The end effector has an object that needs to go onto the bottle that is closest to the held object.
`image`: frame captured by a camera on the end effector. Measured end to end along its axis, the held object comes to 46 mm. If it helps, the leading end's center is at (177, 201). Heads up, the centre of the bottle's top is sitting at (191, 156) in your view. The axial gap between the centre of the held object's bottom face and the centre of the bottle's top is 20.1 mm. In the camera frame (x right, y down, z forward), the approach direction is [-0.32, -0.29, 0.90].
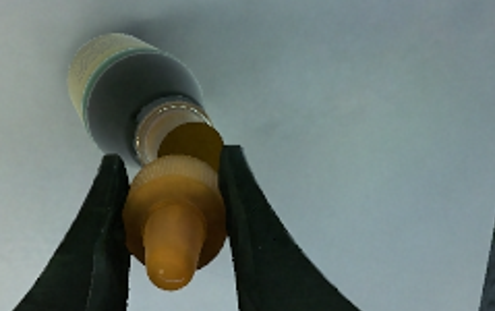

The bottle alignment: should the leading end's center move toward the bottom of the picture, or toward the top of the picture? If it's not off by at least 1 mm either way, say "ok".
Up
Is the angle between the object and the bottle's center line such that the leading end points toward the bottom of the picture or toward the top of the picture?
Down
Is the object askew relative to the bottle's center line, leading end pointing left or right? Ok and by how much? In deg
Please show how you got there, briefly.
Leading end at (177, 201)
30 mm back along its center line: (172, 245)
If it were straight, that would be at (210, 246)
The difference has a component of 36.5 px left
At about 3.74 px/mm, that's 36.5 / 3.74 = 9.8 mm
Its back end leans asin(9.8 / 30) = 19° that way, so its leading end points right
So: 19 degrees right
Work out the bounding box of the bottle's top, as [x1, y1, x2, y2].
[156, 121, 225, 191]
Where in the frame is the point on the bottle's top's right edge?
(226, 153)
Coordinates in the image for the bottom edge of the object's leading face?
(177, 247)
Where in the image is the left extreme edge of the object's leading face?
(127, 202)
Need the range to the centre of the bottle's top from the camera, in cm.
18.3 cm
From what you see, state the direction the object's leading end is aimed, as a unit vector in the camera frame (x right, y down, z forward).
[0.00, -0.26, 0.97]
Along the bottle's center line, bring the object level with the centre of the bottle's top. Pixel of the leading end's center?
(160, 179)
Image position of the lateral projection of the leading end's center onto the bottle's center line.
(212, 176)
